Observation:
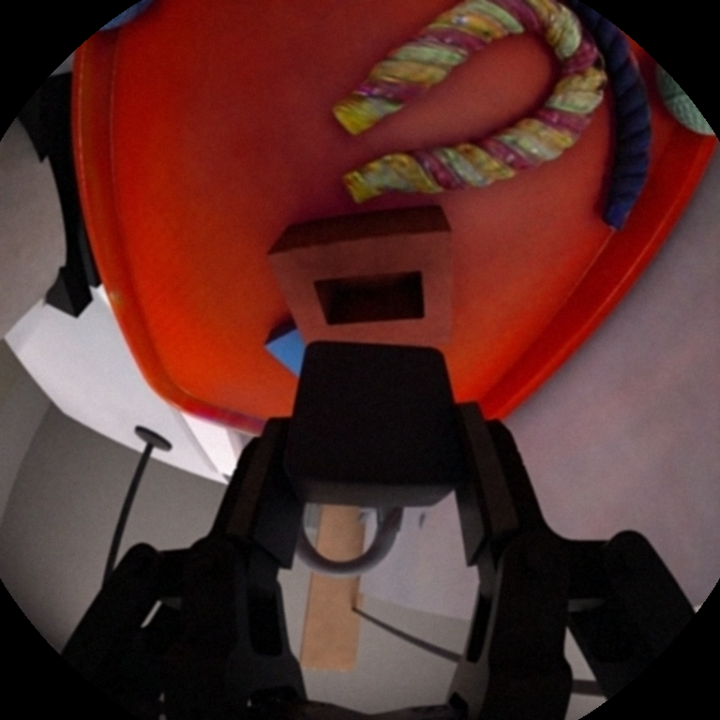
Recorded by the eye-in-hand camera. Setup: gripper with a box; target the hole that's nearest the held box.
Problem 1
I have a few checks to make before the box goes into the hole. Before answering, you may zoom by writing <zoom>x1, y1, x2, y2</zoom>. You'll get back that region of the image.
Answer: <zoom>120, 200, 490, 570</zoom>
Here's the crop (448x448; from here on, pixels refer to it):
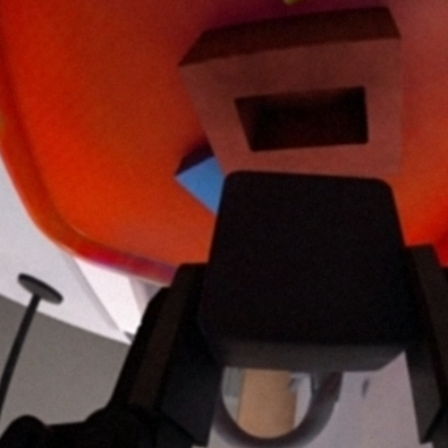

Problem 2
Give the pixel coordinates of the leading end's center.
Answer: (305, 201)

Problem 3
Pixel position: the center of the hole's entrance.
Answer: (303, 121)

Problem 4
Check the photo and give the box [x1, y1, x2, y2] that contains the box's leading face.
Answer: [228, 166, 387, 229]

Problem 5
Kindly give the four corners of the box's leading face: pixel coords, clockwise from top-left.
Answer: (228, 166), (387, 176), (367, 229), (233, 223)

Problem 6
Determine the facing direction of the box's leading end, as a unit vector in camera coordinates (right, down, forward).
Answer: [0.01, -0.74, 0.68]

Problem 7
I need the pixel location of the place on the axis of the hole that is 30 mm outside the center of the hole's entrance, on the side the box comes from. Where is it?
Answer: (295, 186)

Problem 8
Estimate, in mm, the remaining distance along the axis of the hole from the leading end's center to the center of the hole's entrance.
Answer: 33.7 mm

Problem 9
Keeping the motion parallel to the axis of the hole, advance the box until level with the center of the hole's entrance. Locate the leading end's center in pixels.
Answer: (312, 126)

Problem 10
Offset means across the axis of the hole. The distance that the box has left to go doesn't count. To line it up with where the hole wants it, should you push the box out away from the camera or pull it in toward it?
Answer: Pull in

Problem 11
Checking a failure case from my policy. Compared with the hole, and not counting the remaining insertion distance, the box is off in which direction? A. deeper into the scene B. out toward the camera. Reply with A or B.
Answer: A

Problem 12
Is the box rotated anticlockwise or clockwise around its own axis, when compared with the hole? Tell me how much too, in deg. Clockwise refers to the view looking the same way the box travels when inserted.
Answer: clockwise, 15°

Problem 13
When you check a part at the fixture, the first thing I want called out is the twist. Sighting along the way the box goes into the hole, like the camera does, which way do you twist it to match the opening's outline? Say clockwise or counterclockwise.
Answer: counterclockwise

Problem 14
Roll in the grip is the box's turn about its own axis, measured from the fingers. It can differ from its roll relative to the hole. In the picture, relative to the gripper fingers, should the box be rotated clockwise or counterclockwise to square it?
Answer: It should be rotated counterclockwise.

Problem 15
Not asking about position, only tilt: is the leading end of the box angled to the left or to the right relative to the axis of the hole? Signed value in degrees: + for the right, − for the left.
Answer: -5

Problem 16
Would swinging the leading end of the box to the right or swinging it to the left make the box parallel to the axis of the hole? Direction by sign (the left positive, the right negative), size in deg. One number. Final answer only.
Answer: -5

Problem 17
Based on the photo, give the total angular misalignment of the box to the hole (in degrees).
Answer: 5°
